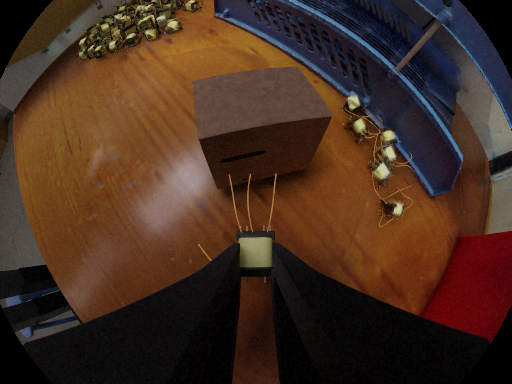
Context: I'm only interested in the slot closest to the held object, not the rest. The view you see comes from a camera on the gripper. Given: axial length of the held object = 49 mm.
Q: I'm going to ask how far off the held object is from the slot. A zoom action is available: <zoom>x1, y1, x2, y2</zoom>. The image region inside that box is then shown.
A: <zoom>140, 130, 350, 340</zoom>
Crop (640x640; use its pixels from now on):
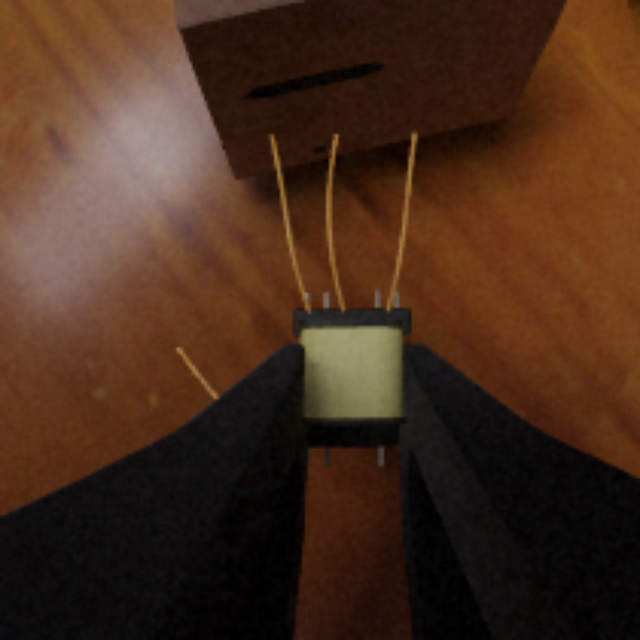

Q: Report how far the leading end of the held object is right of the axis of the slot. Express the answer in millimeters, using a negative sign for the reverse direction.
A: 2

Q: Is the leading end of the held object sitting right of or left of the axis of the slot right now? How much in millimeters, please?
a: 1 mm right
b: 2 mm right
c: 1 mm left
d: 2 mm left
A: b

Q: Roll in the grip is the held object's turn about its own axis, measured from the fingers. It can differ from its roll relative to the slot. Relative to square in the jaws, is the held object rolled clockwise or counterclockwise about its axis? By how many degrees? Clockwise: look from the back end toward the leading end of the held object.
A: counterclockwise, 2°

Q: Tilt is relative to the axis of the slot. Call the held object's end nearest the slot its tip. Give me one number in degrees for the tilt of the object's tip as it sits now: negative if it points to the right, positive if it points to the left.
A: -15°

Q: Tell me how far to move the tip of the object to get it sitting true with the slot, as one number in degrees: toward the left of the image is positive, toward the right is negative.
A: 15°
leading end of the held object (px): x=343, y=133
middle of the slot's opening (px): x=314, y=80
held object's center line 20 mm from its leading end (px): x=344, y=261
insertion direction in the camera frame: [-0.26, -0.89, 0.38]
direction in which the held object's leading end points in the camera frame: [-0.01, -0.93, 0.37]
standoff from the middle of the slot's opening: 11 mm
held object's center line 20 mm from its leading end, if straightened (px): x=379, y=255
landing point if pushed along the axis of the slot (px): x=326, y=78
